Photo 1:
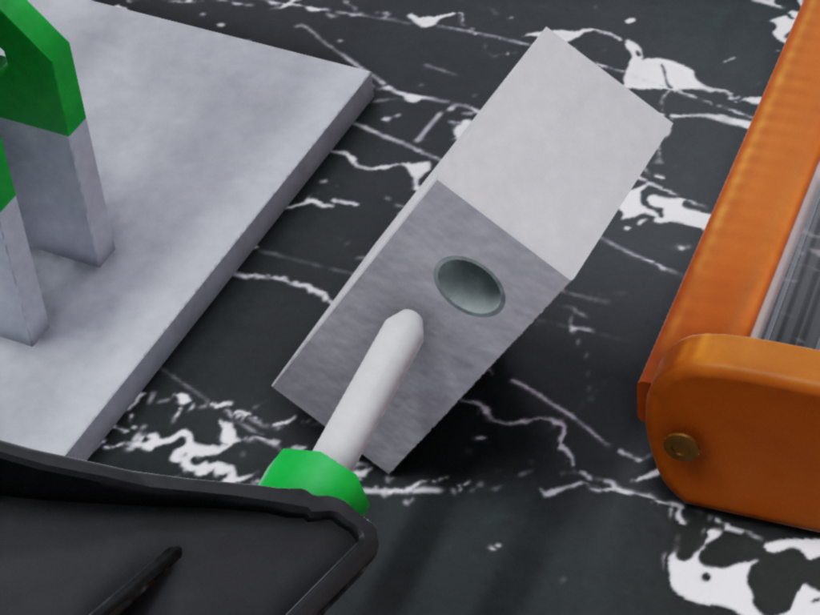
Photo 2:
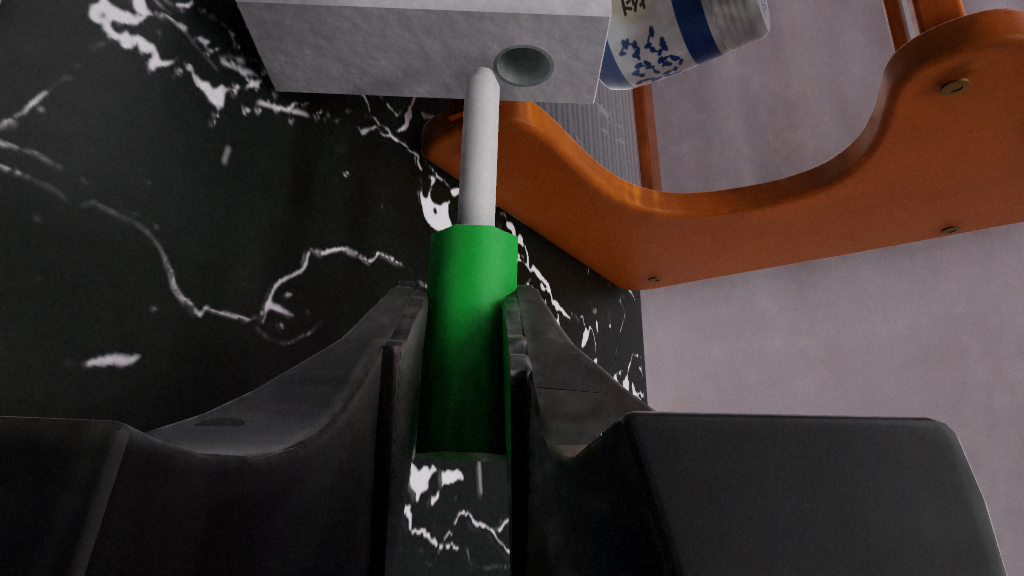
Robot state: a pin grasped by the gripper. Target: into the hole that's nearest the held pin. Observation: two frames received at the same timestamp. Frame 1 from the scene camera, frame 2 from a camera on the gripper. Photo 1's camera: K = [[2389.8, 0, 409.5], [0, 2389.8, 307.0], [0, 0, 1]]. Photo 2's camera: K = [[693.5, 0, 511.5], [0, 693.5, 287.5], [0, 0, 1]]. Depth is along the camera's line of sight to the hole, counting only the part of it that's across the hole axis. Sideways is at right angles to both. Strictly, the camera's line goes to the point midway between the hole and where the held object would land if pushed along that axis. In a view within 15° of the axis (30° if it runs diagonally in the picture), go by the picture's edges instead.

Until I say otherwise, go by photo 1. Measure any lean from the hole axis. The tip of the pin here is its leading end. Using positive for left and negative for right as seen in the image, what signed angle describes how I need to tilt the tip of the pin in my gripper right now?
-5°
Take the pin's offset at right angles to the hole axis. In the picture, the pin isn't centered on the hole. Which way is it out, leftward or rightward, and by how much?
Leftward, 5.6 mm
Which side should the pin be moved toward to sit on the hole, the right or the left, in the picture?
right
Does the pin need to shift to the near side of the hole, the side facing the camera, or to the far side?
near
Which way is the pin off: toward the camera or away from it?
Away from the camera, 9.0 mm.
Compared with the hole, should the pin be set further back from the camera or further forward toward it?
Further forward
